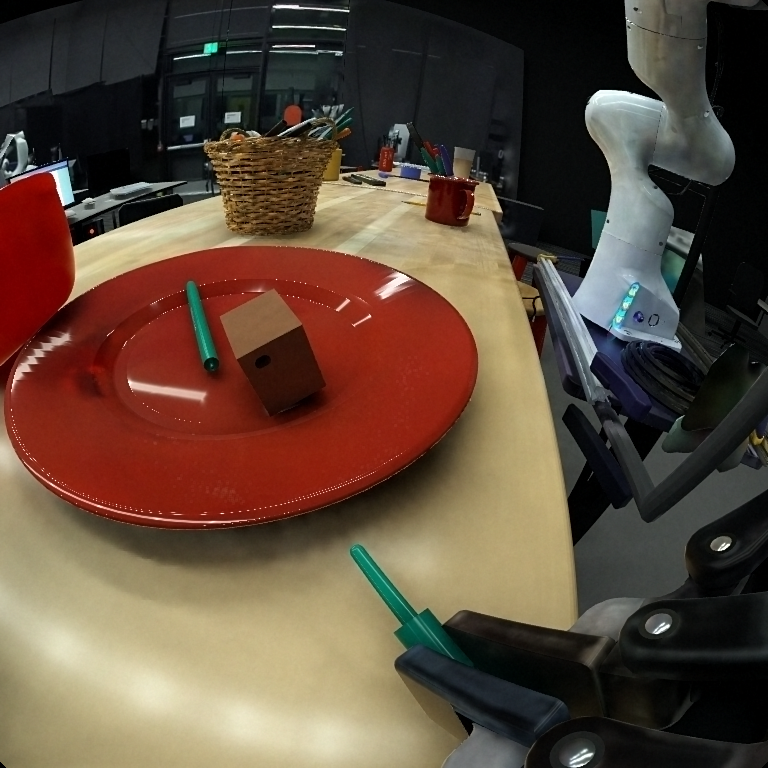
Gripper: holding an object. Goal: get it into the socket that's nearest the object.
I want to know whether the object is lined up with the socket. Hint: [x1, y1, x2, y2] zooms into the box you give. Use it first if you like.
[80, 260, 550, 730]
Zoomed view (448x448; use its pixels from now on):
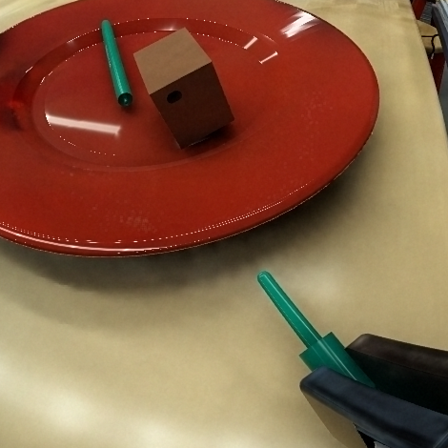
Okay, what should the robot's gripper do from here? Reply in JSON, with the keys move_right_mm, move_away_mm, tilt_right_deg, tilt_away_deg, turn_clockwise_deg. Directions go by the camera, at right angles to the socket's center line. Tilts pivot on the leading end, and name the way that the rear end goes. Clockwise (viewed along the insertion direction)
{"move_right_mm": 3.7, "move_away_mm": 0.1, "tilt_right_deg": -4, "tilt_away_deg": -8, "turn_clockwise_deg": 0}
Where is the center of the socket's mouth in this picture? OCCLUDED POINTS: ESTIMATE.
[174, 96]
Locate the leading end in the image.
[260, 273]
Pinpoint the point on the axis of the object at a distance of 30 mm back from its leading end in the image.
[333, 365]
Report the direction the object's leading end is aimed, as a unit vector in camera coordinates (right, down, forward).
[-0.59, -0.61, 0.53]
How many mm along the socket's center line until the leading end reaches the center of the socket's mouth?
83.9 mm
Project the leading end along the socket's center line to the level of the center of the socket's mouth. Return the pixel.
[166, 100]
